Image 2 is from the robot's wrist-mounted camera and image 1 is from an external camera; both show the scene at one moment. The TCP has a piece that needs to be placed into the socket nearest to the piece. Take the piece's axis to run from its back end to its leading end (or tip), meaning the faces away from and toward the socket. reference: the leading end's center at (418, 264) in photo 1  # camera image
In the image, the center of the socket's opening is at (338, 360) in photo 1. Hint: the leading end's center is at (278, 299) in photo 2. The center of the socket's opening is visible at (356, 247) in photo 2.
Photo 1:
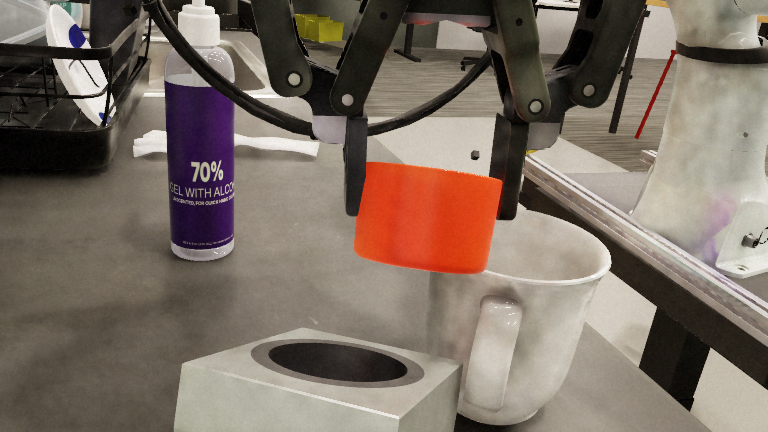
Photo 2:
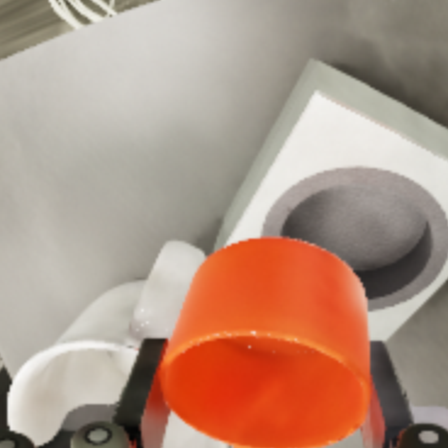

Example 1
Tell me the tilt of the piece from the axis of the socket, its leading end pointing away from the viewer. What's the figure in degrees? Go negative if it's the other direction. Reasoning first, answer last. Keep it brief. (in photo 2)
If it were straight, the piece would be seen about 47° from end-on
It's seen about 47° from end-on
Its back end leans 47 - 47 = 0°
Final answer: 0
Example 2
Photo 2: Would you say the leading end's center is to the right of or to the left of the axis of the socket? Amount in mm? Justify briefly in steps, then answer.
Leading end at (278, 299), socket at (356, 247)
Gap along the axis ≈ 43.9 mm
Pushed straight in, it lands at (290, 207)
Its miss has a component of 67.5 px to the left
Scale that way ≈ 2.82 px/mm
Offset = 67.5 / 2.82 = 23.9 mm
Final answer: 23.9 mm left
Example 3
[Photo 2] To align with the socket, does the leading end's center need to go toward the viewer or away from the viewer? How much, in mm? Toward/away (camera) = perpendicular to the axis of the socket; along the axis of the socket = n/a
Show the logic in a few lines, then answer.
Photo 2: leading end at (278, 299), socket at (356, 247)
Photo 1: leading end at (418, 264), socket at (338, 360)
Let g be the gap along the axis, d the offset away from photo 2's camera, and s the offset to the right in photo 2
s ≈ -24.0 mm
In photo 2 it looks 14.8 mm out along the axis: 0.66 g + 0.75 d + 0.07 s = 14.8
In photo 1 it looks 39.0 mm out along the axis: 0.97 g + 0.24 d - 0.02 s = 39.0
Solving: g = 43.8 mm, d = -16.6 mm
Final answer: 16.6 mm away
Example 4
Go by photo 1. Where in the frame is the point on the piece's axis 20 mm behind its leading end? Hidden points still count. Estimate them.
(426, 212)
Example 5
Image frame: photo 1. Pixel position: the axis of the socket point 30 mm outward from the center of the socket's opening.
(348, 286)
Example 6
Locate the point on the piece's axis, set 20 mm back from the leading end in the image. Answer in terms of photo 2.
(270, 353)
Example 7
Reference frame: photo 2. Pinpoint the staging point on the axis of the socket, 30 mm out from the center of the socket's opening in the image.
(356, 308)
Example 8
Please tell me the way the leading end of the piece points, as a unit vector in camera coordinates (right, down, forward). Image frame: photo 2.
[0.15, -0.63, 0.76]
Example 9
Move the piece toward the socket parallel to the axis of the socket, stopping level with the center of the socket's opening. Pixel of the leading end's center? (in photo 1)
(403, 378)
